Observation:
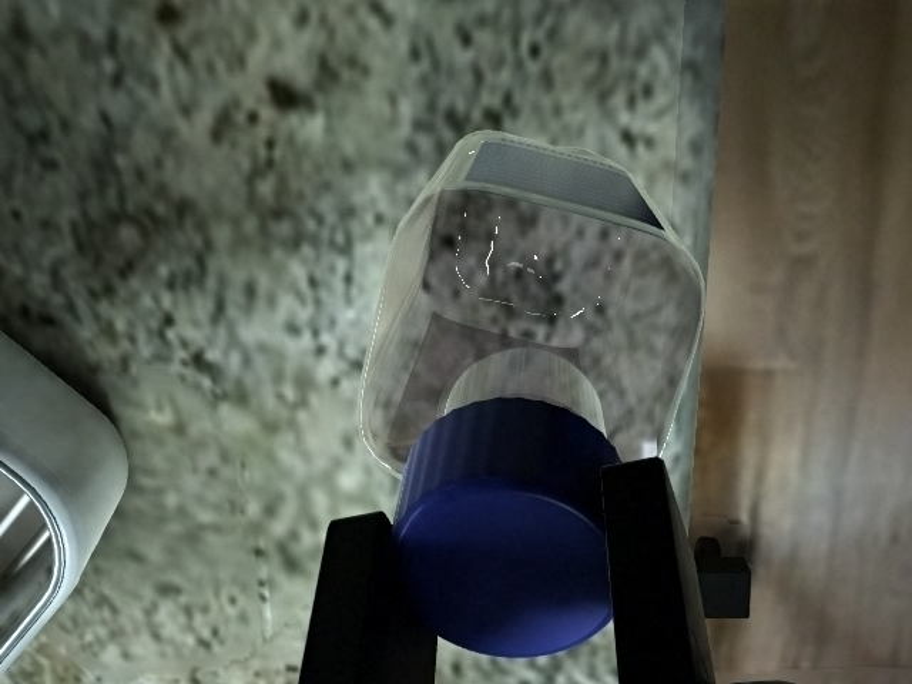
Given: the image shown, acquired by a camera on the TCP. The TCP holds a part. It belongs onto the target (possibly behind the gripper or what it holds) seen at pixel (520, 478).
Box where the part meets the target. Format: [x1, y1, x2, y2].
[300, 280, 700, 680]
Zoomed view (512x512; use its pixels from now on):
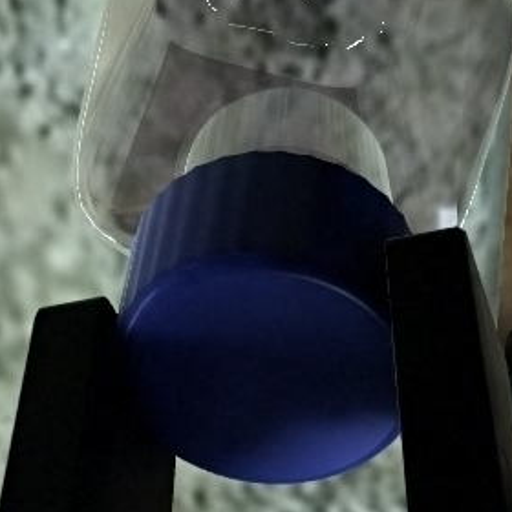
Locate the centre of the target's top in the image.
(282, 254)
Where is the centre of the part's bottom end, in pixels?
(274, 271)
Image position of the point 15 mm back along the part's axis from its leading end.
(266, 369)
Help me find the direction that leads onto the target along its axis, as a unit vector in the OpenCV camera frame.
[0.08, -0.30, 0.95]
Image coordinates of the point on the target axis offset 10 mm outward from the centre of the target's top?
(281, 297)
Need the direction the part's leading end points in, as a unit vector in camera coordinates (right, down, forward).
[0.10, -0.49, 0.86]
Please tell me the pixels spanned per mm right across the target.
9.1
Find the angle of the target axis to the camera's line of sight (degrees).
26°
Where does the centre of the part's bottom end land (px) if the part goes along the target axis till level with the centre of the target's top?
(275, 253)
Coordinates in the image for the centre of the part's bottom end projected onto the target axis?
(281, 273)
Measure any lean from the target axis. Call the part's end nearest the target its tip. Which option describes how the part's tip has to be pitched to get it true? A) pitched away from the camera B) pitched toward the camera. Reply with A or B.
A
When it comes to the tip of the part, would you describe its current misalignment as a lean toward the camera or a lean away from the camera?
Toward
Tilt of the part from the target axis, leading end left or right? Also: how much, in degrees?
right, 1°
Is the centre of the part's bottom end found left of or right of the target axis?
left
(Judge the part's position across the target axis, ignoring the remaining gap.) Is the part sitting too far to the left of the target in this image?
Yes
